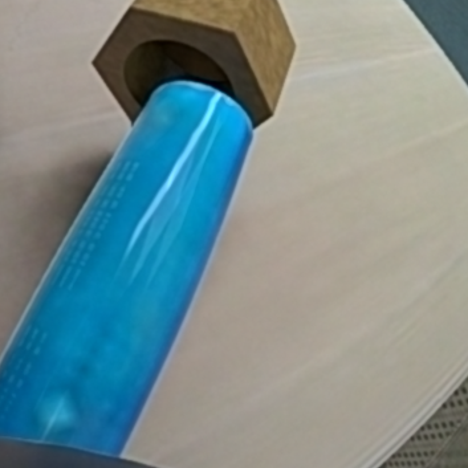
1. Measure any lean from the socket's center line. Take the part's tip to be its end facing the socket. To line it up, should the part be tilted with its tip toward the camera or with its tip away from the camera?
Tilt it 6° with its tip away from the camera.

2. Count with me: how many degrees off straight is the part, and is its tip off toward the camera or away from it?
6 degrees, toward the camera.

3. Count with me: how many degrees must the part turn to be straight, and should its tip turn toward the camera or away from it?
6 degrees, away from the camera.

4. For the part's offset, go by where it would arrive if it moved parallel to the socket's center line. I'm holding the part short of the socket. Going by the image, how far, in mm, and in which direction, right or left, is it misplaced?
14.3 mm, right

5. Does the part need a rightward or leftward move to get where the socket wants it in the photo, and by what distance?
Leftward, 14.3 mm

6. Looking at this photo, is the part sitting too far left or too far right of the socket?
It's sitting too far right.
